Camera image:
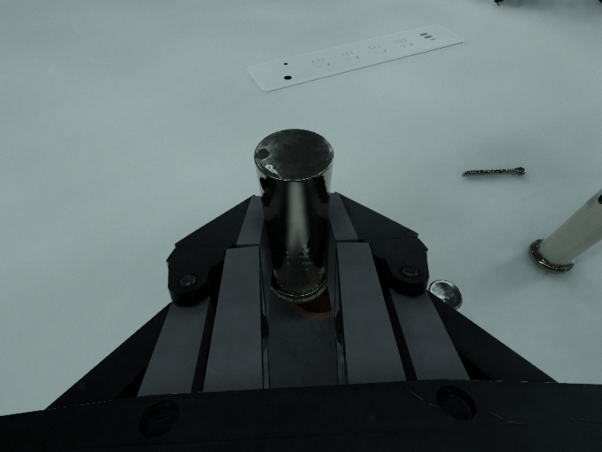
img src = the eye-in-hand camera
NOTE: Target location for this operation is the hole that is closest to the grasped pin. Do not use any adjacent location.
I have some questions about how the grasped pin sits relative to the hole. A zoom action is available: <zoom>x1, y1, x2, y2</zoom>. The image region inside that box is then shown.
<zoom>140, 120, 420, 400</zoom>
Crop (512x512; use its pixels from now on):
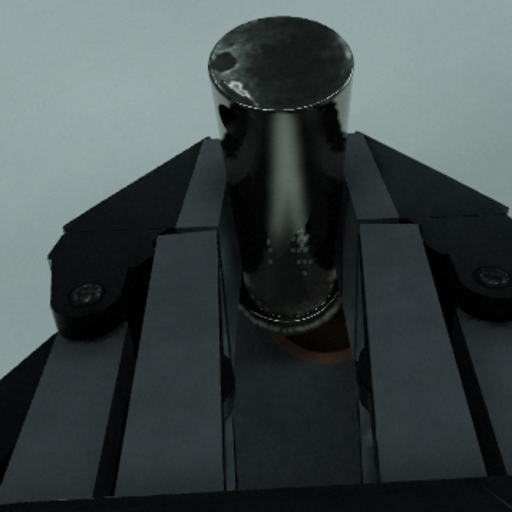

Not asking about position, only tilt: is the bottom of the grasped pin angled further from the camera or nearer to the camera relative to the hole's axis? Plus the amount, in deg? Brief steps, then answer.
If it were straight, the grasped pin would be seen about 28° from end-on
It's seen about 27° from end-on
Its top leans 28 - 27 = 1° nearer to the camera, so its bottom points further from the camera
=> further, 1°

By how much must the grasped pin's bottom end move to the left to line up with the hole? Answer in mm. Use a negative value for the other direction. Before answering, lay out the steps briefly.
Bottom at (289, 283), hole at (324, 300)
Gap along the axis ≈ 14.7 mm
Pushed straight in, it lands at (290, 311)
Its miss has a component of 34.0 px to the left
Scale that way ≈ 3.99 px/mm
Offset = 34.0 / 3.99 = 8.5 mm
=> -8.5

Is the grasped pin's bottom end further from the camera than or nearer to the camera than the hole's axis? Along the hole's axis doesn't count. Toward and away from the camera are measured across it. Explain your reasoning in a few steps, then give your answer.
Bottom at (289, 283), hole at (324, 300)
Gap along the axis ≈ 14.7 mm
Pushed straight in, it lands at (290, 311)
Its miss has a component of 12.0 px nearer to the camera
Scale that way ≈ 3.67 px/mm
Offset = 12.0 / 3.67 = 3.3 mm
=> nearer
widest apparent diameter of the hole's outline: 108 px
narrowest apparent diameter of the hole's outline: 98 px
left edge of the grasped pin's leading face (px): (232, 281)
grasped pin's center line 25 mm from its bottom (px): (287, 222)
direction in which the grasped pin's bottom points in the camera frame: [0.01, 0.60, 0.80]
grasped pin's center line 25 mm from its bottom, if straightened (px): (287, 221)
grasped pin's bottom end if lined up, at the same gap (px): (326, 271)
